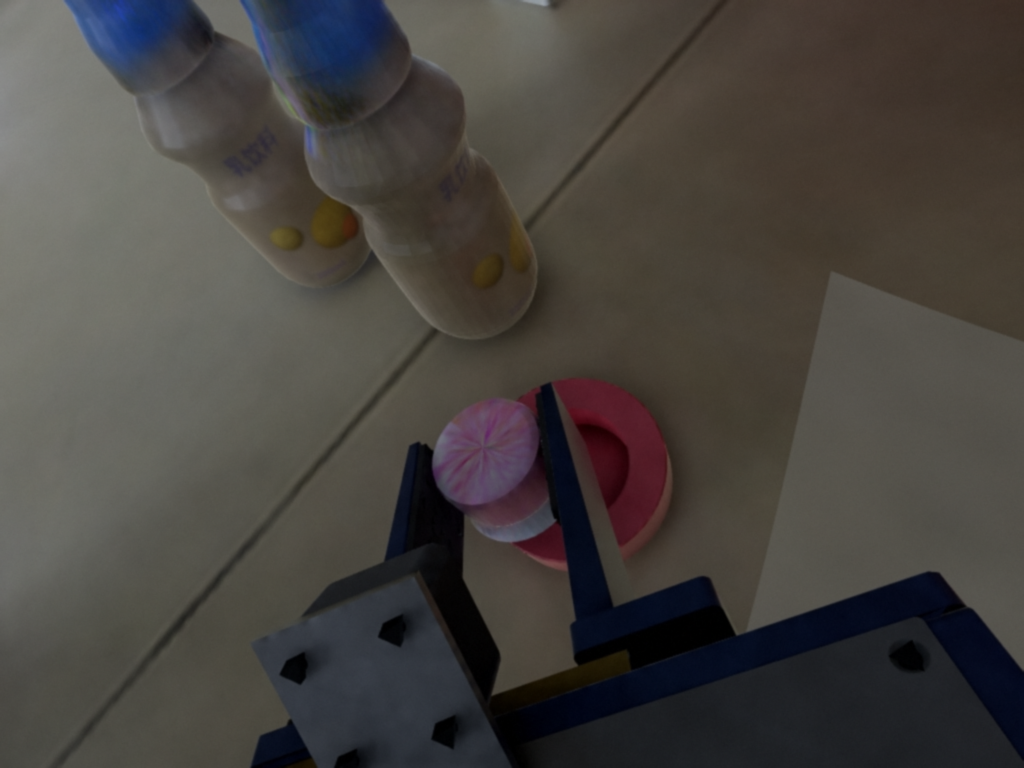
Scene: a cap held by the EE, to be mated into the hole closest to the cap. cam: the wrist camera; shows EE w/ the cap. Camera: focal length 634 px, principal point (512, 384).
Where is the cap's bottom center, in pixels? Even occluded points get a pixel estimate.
(518, 483)
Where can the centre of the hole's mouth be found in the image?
(568, 464)
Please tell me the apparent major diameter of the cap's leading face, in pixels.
122
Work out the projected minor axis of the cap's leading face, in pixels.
100
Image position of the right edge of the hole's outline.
(629, 457)
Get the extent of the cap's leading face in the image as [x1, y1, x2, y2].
[464, 429, 575, 541]
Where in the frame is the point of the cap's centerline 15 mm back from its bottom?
(498, 462)
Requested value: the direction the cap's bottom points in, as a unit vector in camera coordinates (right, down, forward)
[0.41, 0.53, 0.75]
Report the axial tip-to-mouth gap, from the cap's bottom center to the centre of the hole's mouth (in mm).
17
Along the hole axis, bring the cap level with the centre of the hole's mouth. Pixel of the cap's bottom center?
(533, 497)
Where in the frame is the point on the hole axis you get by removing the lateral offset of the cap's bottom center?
(556, 447)
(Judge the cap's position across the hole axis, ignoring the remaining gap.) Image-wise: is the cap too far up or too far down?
Too far down
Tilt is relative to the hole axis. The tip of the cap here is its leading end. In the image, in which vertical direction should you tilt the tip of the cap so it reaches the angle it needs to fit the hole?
Up
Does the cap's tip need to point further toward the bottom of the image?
No
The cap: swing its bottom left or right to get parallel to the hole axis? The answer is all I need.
left
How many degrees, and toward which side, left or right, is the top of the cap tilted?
6.2 degrees, left
